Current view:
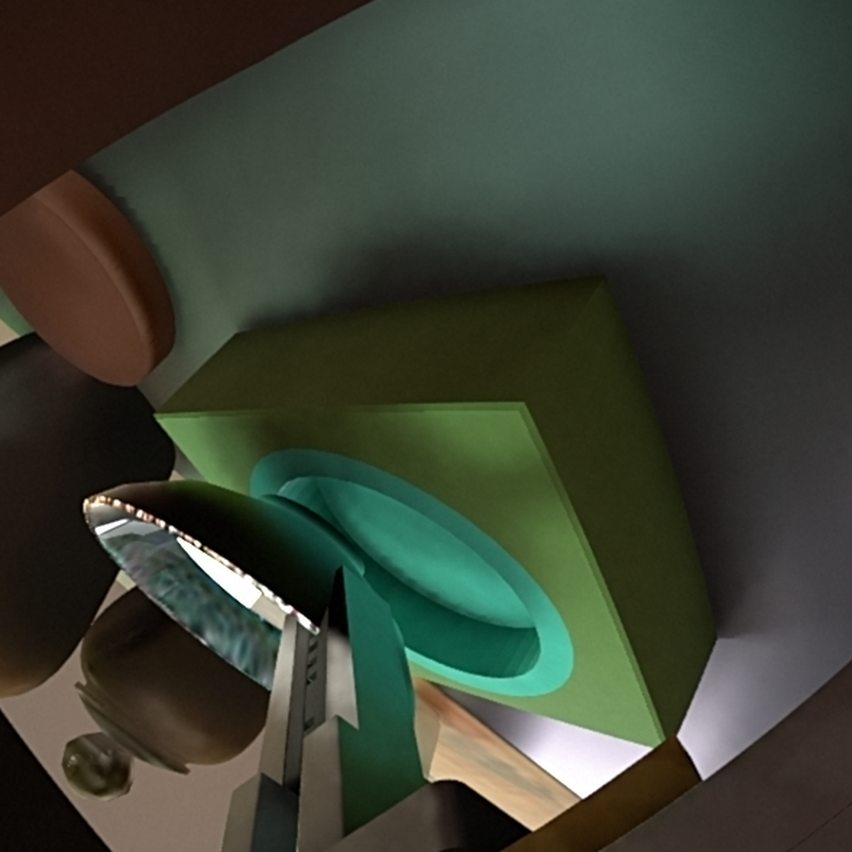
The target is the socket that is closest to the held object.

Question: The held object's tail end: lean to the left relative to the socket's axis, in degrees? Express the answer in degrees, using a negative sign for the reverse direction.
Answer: -2
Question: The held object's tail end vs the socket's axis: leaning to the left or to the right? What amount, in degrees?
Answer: right, 2°
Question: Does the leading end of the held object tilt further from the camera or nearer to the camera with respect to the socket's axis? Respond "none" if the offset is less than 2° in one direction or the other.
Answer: none
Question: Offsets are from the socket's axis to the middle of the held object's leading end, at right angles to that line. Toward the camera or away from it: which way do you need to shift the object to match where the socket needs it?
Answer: Away
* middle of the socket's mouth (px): (401, 587)
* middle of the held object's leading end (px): (309, 537)
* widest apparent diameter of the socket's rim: 309 px
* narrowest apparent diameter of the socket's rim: 121 px
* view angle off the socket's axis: 68°
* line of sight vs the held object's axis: 70°
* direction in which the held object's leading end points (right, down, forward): [0.54, -0.74, 0.40]
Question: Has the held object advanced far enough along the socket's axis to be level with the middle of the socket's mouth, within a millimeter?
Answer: no
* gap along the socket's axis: 5.9 mm
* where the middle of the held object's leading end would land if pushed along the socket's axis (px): (324, 518)
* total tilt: 2°
